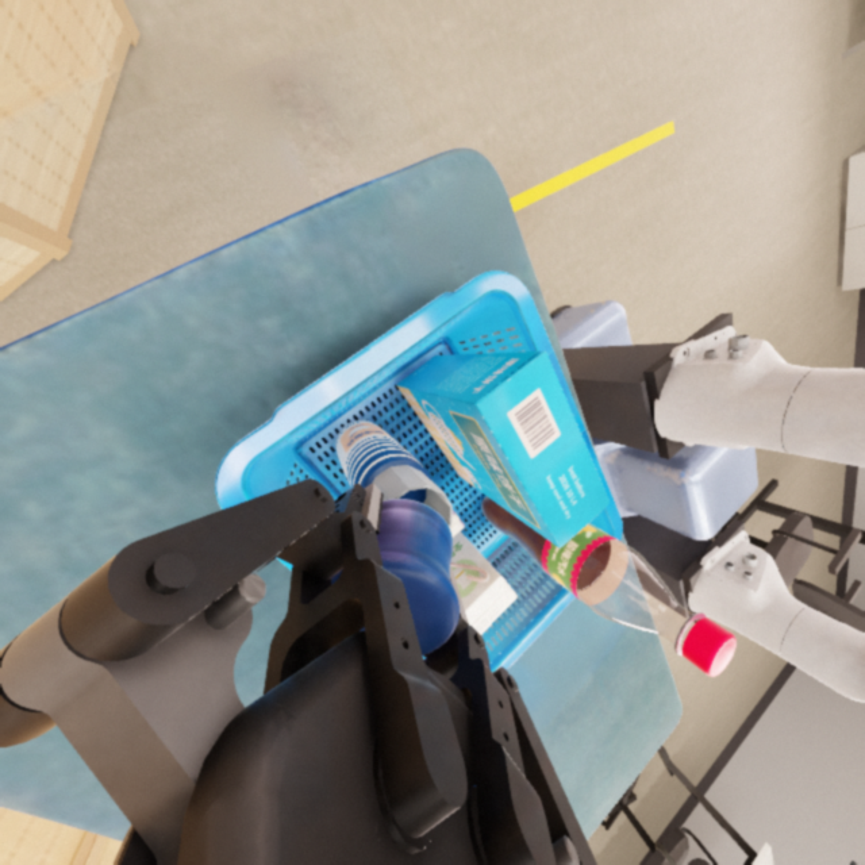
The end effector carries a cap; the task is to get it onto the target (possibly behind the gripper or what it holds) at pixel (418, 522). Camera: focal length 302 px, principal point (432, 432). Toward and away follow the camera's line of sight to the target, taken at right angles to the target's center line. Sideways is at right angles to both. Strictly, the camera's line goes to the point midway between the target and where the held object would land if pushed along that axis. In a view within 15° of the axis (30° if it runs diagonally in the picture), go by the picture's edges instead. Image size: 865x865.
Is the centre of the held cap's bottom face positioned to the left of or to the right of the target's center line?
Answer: left
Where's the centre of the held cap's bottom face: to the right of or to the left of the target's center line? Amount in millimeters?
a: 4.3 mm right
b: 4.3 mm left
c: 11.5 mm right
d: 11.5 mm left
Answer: d
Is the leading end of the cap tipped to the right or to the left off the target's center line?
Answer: right
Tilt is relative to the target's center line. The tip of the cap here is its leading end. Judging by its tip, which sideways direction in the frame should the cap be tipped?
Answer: Left
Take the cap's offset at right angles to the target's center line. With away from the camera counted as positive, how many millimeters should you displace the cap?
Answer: 6.2 mm
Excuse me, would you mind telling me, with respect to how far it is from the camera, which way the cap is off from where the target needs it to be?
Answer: Too near the camera
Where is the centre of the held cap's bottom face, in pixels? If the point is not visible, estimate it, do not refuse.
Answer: (402, 541)
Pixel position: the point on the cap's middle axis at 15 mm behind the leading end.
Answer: (397, 566)
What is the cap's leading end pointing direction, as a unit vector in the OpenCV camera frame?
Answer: [0.03, -0.37, 0.93]
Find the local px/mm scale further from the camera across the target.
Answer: 1.6
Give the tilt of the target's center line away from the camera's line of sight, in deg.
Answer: 35°
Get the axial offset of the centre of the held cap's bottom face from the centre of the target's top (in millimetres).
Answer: 13.9 mm
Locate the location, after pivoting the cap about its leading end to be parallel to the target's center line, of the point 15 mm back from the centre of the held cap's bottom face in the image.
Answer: (412, 560)
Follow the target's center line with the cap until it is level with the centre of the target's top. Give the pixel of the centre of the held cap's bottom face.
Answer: (393, 527)
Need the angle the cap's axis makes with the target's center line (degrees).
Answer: 26°
